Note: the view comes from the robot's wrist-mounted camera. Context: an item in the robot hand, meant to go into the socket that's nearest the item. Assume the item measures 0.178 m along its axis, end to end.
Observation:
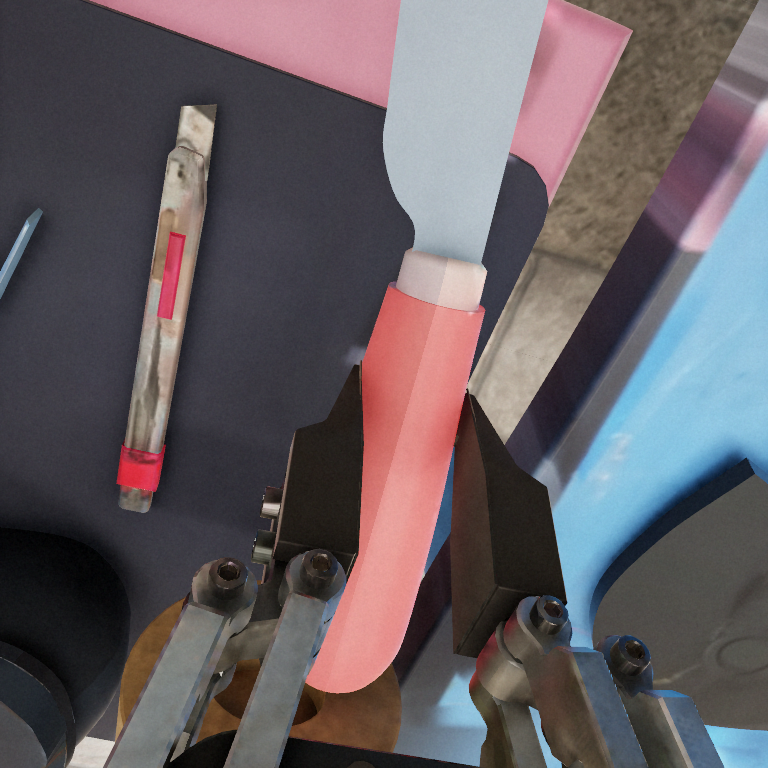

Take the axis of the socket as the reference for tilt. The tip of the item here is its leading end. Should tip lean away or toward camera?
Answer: away
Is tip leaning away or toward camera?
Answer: toward
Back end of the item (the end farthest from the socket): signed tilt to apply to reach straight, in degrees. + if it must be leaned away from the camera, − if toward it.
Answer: -8°
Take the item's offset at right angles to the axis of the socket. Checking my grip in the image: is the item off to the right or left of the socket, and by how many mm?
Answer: Right, 14.8 mm
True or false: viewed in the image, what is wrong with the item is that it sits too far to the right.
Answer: True
